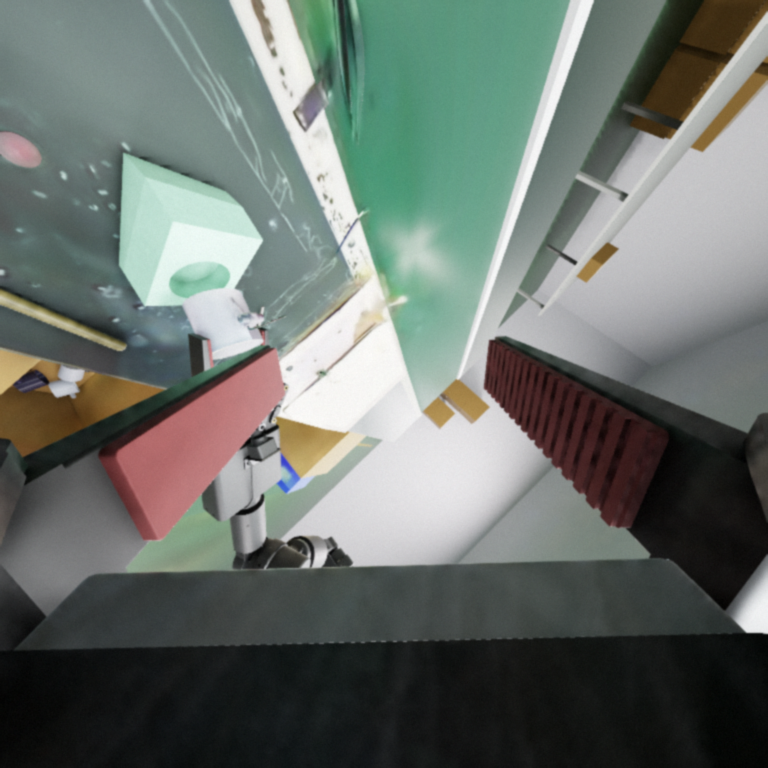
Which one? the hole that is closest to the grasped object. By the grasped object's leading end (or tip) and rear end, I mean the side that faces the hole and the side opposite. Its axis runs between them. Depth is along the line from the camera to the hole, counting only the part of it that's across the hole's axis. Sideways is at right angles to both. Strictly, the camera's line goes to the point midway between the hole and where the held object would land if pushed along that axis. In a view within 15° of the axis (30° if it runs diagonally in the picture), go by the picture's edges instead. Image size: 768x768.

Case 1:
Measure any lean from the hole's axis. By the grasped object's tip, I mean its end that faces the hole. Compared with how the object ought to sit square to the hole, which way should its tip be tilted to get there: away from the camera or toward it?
Away from the camera
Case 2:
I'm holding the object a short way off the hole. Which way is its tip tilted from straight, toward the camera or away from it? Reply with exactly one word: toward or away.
toward
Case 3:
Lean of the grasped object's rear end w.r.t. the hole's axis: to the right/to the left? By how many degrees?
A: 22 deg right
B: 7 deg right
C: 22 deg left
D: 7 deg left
D
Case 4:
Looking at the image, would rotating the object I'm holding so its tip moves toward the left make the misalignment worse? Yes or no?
No
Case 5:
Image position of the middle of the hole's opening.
[201, 281]
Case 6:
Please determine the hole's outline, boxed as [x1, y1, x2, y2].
[169, 261, 230, 298]
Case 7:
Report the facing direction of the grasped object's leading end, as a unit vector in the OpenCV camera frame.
[-0.37, -0.92, -0.11]
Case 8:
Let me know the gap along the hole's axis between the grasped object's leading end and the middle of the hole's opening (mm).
23 mm
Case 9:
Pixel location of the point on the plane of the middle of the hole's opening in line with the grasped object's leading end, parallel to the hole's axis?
[201, 281]
